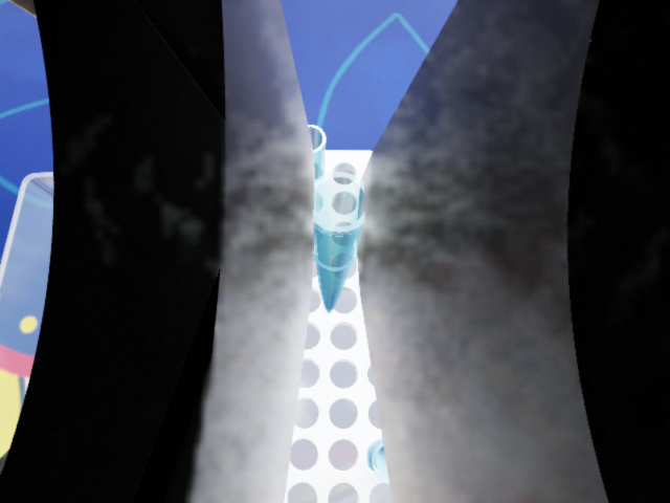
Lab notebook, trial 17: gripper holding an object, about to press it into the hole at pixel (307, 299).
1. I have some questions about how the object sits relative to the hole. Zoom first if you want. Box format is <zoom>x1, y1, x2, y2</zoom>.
<zoom>290, 260, 400, 370</zoom>
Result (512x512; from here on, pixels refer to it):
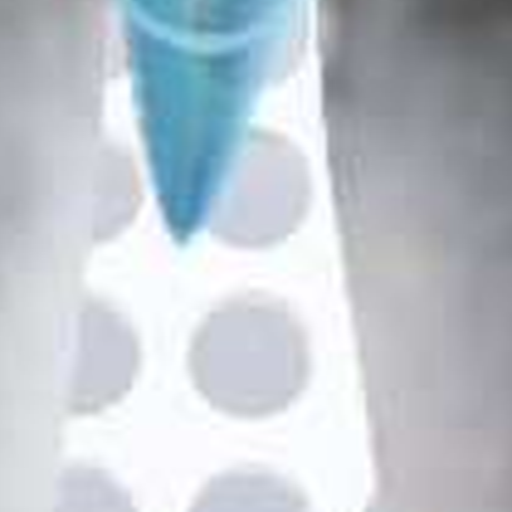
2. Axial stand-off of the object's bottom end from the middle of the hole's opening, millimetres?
Unclear when looking along the axis: roughly 0 to 14 mm. A side view would settle it.
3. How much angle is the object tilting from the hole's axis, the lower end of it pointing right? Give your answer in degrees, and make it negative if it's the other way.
-1
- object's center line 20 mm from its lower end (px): x=189, y=156
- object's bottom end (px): x=181, y=239
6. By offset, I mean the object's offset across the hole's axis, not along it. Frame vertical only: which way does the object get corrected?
Toward the top
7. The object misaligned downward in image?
Yes
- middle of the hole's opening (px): x=81, y=186
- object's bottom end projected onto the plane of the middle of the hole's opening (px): x=181, y=249
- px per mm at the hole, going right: 15.9
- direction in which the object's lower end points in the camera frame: [-0.03, 0.34, 0.94]
